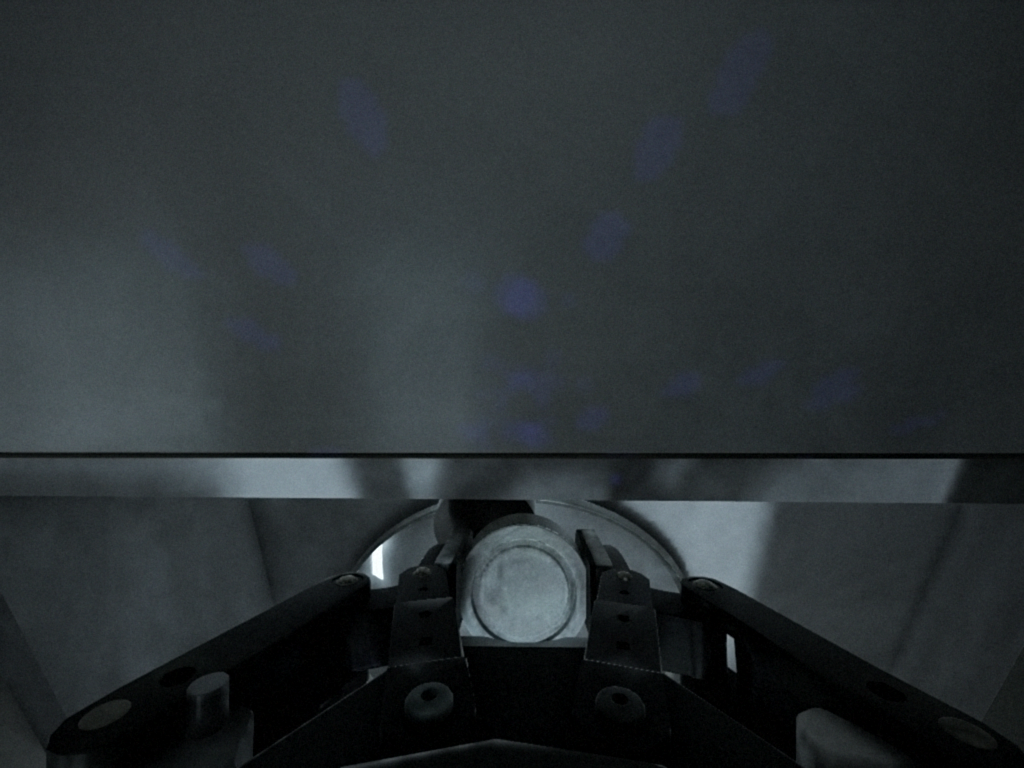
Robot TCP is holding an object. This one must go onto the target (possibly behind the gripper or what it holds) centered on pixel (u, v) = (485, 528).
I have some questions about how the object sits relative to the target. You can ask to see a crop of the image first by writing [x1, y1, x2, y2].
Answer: [380, 370, 650, 640]
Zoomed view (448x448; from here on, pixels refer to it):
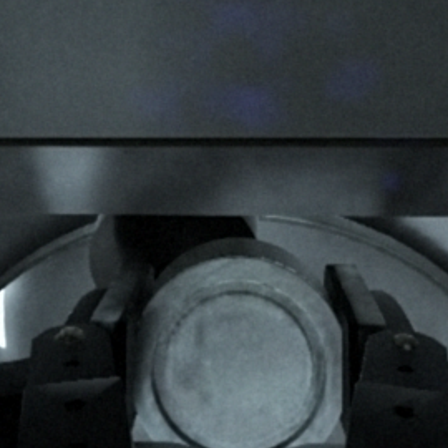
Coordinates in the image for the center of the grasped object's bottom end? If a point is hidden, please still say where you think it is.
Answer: [237, 339]
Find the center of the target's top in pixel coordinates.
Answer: [175, 263]
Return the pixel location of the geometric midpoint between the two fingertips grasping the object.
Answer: [237, 302]
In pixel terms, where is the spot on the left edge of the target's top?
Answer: [88, 259]
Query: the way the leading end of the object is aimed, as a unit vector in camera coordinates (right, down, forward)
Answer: [0.01, 0.04, 1.00]
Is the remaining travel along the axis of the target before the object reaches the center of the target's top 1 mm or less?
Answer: No
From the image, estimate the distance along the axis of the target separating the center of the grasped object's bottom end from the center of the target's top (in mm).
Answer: 24.2 mm
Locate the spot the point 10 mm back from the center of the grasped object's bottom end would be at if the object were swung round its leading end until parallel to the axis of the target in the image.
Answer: [238, 381]
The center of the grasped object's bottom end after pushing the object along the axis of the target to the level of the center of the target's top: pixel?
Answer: [236, 259]
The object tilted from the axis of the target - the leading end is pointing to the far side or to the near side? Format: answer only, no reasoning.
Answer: Far side
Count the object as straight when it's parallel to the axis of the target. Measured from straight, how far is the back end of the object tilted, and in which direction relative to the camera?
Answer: 22°, toward the camera
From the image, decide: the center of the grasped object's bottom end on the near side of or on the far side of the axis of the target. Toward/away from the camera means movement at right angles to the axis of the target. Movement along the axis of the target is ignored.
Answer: Near side
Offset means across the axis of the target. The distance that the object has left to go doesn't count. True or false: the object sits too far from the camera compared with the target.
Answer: False
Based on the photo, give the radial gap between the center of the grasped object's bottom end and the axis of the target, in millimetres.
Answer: 14.2 mm
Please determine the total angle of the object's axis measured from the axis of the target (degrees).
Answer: 22 degrees
